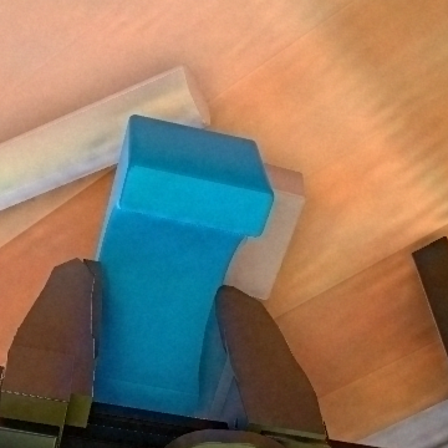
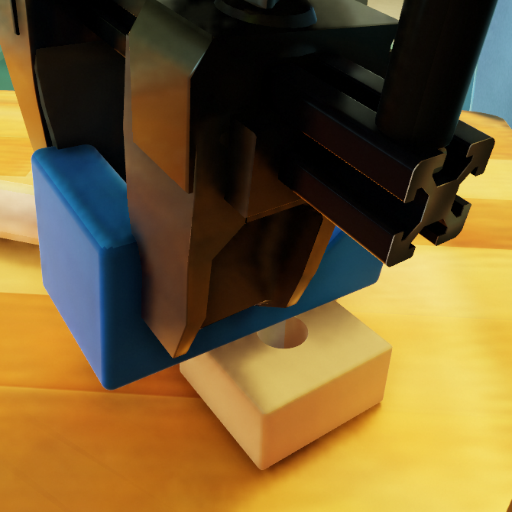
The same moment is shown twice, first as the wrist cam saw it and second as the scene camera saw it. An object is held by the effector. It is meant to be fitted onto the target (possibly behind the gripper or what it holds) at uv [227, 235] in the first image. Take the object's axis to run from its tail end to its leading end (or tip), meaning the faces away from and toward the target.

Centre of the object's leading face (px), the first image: (161, 242)
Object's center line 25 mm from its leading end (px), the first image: (164, 299)
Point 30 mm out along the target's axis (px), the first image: (223, 305)
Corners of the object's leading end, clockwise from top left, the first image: (130, 110), (257, 138), (188, 355), (77, 334)
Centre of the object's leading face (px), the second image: (220, 285)
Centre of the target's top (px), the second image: (282, 330)
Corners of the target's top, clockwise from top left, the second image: (173, 318), (296, 267), (396, 343), (264, 416)
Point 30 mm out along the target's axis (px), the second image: (291, 188)
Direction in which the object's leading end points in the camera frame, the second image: [-0.13, 0.80, 0.59]
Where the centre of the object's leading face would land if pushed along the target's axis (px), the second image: (220, 298)
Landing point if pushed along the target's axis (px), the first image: (162, 236)
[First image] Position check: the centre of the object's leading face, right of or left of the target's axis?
Left
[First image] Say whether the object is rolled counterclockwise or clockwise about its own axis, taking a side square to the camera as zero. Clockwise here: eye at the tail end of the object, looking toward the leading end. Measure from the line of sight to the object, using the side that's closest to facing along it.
Clockwise
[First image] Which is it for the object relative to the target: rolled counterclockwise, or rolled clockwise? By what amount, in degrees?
Clockwise, 1°
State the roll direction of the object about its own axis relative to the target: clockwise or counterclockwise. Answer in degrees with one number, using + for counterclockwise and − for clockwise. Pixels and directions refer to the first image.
-1
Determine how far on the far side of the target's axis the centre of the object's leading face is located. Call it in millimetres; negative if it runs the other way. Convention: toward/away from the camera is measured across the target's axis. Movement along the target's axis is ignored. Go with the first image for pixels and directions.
2.4
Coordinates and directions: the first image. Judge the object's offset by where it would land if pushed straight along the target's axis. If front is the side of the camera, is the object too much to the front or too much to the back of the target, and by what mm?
Too much to the back, 2.4 mm.
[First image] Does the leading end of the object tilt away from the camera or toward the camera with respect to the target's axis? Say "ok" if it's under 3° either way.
ok
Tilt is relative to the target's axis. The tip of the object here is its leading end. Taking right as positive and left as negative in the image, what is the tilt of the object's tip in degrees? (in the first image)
-7°
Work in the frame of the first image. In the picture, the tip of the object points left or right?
left
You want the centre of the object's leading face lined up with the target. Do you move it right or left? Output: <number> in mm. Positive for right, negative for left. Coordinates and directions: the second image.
12.2
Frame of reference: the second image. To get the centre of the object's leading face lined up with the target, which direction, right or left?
Right
